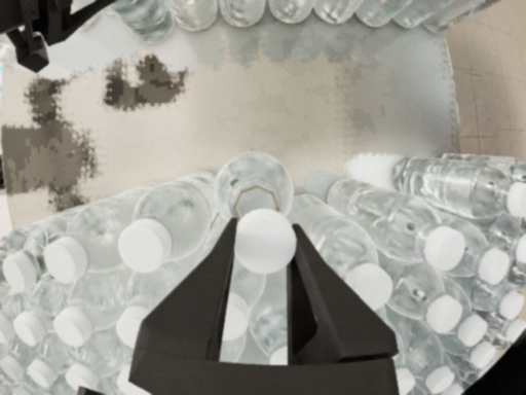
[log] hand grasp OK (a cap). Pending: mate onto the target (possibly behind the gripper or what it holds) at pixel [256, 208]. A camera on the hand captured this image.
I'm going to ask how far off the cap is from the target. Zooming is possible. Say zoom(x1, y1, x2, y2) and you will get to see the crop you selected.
zoom(190, 150, 350, 310)
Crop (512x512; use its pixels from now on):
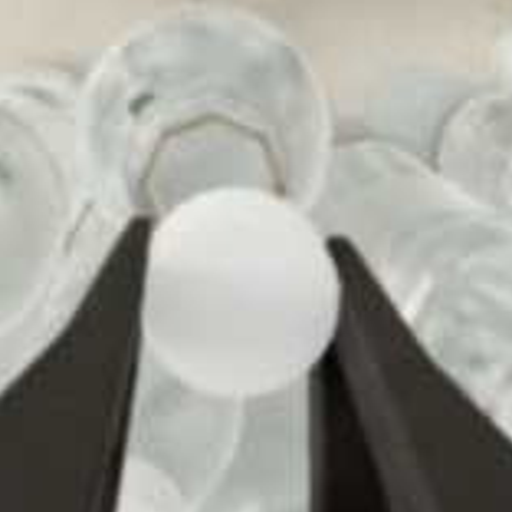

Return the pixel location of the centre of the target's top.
[211, 186]

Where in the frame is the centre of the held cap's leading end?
[234, 278]

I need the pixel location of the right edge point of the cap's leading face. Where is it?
[326, 276]

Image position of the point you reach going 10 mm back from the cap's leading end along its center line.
[239, 297]

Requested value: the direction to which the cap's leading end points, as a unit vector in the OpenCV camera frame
[-0.07, -0.13, 0.99]

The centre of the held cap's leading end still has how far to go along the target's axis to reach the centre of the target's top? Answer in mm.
Unclear when looking along the axis: probably 2 to 16 mm. A look from the side would settle it.

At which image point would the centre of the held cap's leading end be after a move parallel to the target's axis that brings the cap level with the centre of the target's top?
[232, 269]

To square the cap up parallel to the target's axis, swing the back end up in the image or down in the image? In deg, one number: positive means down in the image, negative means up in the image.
2.0

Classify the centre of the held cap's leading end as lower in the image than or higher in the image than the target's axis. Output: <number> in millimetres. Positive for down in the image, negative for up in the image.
13

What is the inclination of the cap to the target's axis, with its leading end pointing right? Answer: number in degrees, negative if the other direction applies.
-0.6

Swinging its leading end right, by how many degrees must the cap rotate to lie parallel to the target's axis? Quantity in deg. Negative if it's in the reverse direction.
0.6

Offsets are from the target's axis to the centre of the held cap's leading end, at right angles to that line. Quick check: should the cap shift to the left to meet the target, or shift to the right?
It should shift to the left.

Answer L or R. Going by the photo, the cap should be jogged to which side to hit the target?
L

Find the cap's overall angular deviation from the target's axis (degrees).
2.1°
